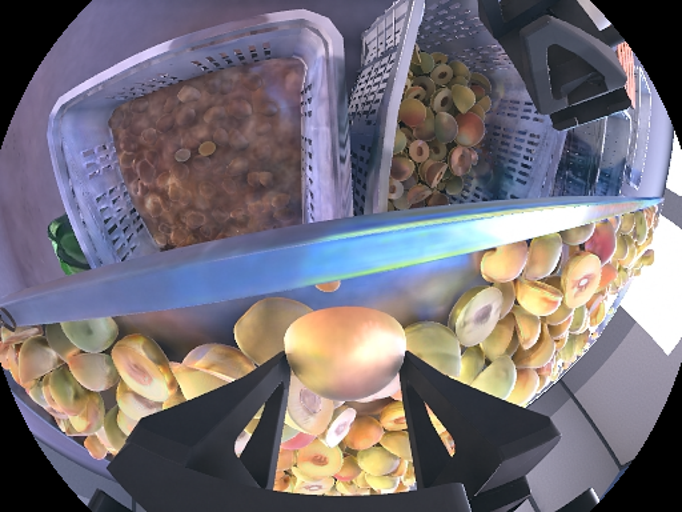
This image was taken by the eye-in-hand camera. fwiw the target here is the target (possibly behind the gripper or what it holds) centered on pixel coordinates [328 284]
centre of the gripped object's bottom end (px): (345, 345)
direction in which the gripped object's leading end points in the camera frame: [0.00, -0.60, 0.80]
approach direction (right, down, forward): [-0.24, -0.50, 0.83]
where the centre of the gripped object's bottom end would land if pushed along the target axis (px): (323, 279)
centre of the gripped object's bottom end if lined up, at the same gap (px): (350, 349)
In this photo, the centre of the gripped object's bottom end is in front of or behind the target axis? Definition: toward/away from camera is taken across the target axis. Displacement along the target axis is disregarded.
in front
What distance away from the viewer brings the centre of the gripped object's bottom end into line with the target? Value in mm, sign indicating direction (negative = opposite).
4.9
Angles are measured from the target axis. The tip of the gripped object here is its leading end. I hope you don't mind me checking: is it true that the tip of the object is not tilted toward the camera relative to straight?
No
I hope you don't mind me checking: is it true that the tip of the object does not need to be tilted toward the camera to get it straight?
Yes
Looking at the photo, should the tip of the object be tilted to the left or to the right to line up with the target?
To the left.
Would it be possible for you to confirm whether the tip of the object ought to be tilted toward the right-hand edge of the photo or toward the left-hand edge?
It ought to be tilted toward the left-hand edge.
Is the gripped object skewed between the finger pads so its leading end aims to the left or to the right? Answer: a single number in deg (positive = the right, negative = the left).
0
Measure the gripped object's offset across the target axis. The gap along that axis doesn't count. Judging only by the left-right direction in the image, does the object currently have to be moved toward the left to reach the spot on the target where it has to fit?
No
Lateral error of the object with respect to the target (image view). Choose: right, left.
Left
